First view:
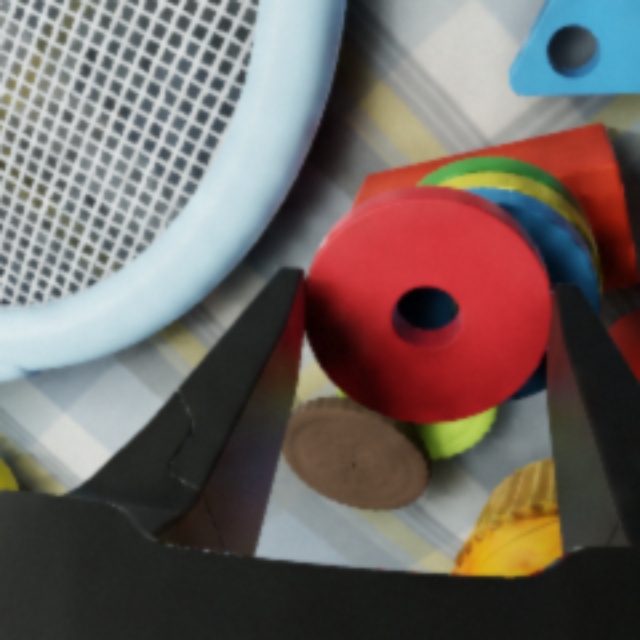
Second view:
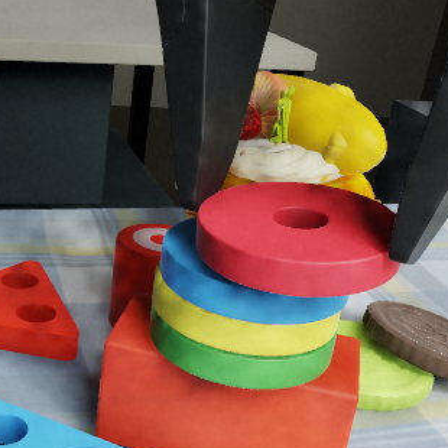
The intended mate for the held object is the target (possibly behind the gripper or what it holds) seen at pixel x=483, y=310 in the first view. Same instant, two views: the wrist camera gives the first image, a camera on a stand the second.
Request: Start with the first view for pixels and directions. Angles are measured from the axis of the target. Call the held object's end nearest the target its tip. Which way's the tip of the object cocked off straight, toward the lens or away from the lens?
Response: Away
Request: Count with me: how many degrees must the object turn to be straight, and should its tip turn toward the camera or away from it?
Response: 5 degrees, toward the camera.
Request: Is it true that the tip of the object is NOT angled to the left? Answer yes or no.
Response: no
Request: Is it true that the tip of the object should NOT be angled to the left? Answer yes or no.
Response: yes
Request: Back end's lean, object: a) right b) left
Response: a
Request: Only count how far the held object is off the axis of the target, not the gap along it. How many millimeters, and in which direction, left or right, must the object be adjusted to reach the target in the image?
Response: 10.3 mm, right
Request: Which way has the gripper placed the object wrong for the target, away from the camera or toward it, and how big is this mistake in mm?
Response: Toward the camera, 3.1 mm.
